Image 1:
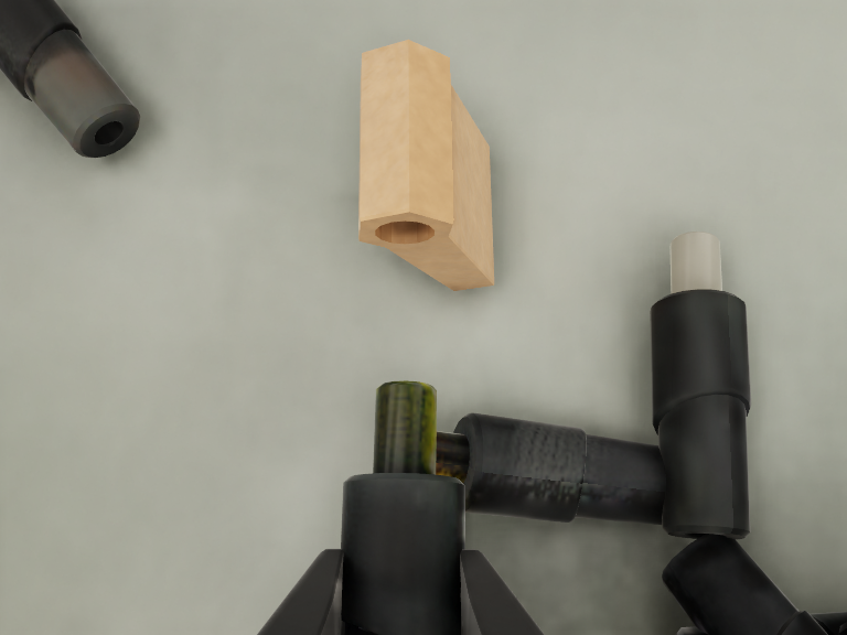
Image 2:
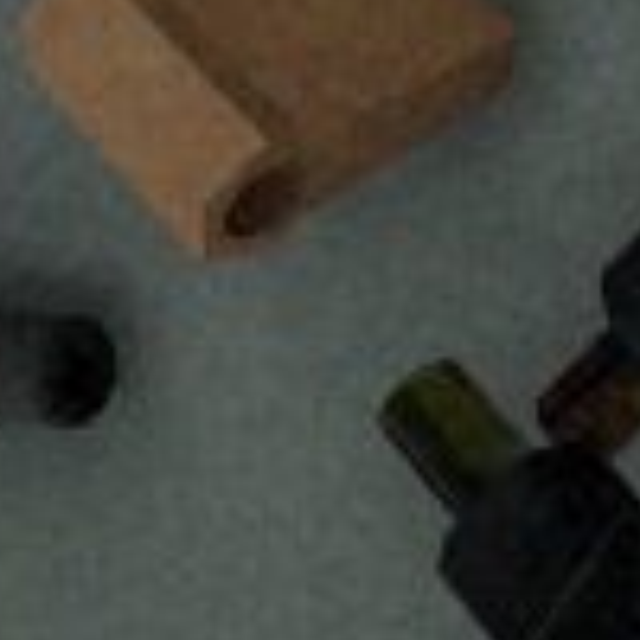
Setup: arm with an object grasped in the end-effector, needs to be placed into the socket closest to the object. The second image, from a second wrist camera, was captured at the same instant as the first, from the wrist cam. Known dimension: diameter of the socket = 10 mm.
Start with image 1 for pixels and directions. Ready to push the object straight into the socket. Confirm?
No. Shift the object 3 mm away from the camera. Then slide it straight in.
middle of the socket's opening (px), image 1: [404, 232]
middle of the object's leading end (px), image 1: [406, 386]
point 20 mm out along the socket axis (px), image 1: [405, 350]
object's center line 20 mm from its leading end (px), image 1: [403, 522]
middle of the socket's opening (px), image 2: [265, 200]
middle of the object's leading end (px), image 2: [415, 392]
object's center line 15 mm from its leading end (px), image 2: [518, 513]
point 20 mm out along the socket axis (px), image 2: [393, 338]
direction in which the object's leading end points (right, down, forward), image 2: [-0.62, -0.66, 0.42]
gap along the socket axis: 26 mm
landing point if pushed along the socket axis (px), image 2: [242, 204]
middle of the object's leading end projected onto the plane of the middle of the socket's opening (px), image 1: [405, 225]
